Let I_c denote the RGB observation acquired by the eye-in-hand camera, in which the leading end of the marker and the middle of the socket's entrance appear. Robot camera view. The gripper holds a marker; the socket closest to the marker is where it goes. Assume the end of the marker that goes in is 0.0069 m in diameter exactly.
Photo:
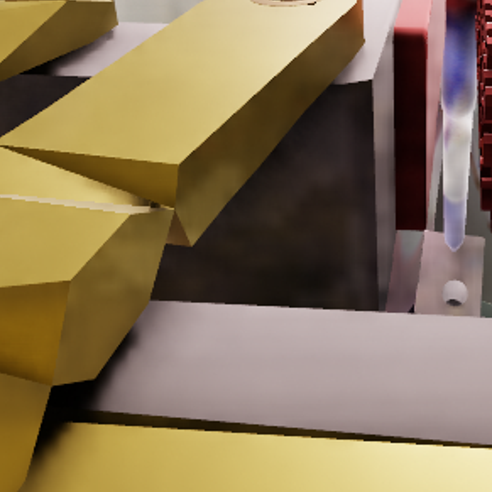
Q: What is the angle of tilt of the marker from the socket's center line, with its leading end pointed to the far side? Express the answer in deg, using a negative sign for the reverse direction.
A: 6
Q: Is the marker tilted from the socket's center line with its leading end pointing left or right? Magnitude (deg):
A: Right, 1°
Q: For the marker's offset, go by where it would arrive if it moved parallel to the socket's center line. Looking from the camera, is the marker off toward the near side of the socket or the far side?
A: Far side
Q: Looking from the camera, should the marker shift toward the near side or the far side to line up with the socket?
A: Near side
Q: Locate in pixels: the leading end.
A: (453, 249)
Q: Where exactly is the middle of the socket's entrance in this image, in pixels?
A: (454, 293)
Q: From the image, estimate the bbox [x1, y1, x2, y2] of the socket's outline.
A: [441, 280, 467, 306]
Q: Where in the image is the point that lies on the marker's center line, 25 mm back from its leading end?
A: (454, 227)
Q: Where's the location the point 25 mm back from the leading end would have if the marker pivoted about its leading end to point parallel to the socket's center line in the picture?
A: (456, 219)
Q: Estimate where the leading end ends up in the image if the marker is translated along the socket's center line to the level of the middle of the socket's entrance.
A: (451, 285)
